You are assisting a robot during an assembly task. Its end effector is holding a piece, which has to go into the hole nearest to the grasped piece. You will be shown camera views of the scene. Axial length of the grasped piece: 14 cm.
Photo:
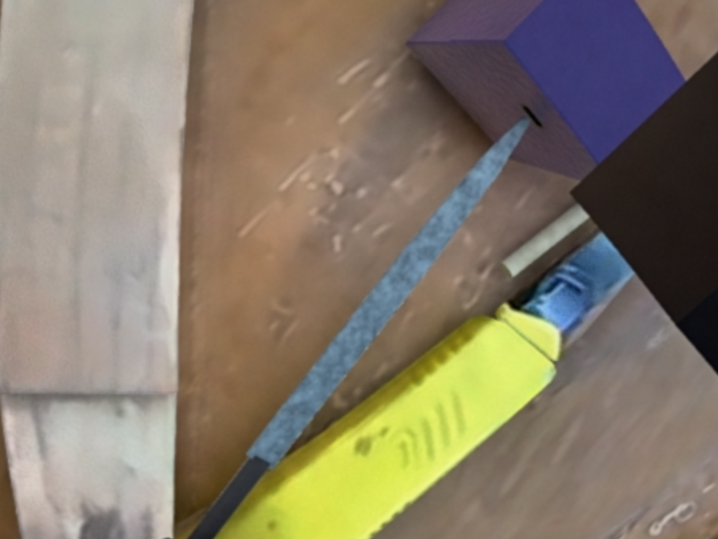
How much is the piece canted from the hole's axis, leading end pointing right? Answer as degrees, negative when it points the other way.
-4
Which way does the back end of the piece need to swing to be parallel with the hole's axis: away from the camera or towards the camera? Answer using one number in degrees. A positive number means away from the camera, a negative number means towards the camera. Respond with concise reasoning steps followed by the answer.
If it were straight, the piece would be seen about 71° from end-on
It's seen about 72° from end-on
Its back end leans 72 - 71 = 1° away from the camera, so its leading end points towards the camera
=> -1
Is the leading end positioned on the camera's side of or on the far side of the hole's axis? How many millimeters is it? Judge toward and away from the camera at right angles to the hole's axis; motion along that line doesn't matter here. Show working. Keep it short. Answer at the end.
Leading end at (527, 119), hole at (532, 116)
Gap along the axis ≈ 1.1 mm
Pushed straight in, it lands at (530, 115)
Its miss has a component of 0.5 px away from the camera
Scale that way ≈ 1.66 px/mm
Offset = 0.5 / 1.66 = 0.3 mm
=> far side, 0.3 mm
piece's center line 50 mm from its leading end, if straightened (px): (356, 310)
